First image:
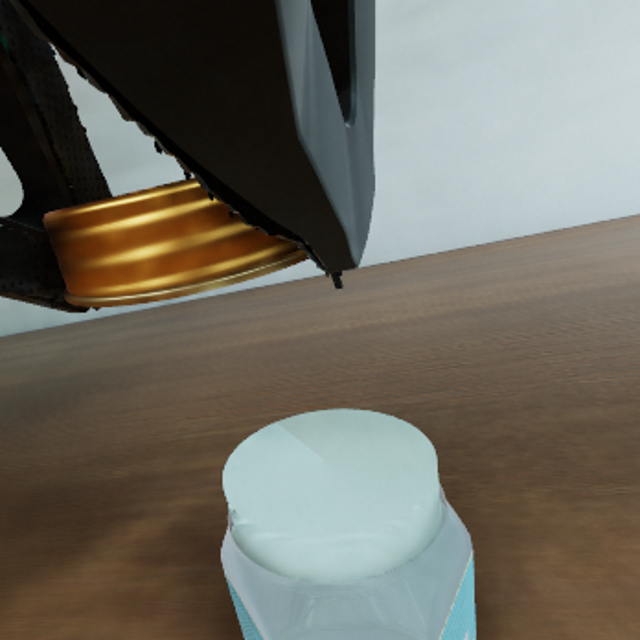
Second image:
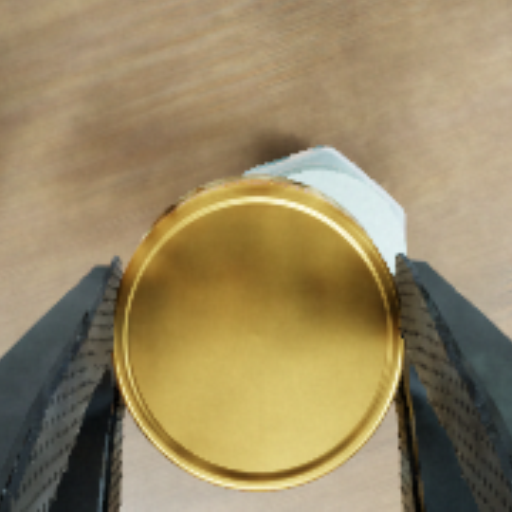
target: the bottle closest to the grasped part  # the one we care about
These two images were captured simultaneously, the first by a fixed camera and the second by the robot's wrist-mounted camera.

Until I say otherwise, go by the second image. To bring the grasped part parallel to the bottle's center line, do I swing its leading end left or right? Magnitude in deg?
right, 1°
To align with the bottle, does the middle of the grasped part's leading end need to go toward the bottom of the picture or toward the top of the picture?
up
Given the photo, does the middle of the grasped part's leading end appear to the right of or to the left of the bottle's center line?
left
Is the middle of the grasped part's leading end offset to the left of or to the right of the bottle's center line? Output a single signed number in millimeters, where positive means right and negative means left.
-12.6
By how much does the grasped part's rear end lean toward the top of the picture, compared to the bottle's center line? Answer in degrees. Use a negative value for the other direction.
0
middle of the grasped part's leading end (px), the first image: [201, 263]
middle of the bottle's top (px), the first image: [323, 460]
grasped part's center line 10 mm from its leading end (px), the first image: [185, 192]
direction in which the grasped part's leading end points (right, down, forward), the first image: [0.21, 0.90, 0.39]
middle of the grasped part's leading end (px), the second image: [256, 312]
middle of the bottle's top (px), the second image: [321, 257]
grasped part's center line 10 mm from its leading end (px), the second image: [257, 332]
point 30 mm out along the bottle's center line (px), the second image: [338, 290]
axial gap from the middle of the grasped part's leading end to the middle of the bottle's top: 34.9 mm
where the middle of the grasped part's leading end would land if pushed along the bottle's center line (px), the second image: [257, 267]
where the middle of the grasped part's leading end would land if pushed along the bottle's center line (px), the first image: [249, 461]
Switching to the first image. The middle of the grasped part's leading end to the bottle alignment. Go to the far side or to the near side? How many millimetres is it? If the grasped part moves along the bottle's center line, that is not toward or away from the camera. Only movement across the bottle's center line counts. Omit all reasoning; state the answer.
near side, 3.9 mm
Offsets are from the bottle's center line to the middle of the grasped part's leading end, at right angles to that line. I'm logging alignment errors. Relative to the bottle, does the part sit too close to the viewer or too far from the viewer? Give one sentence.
It sits too far from the viewer.
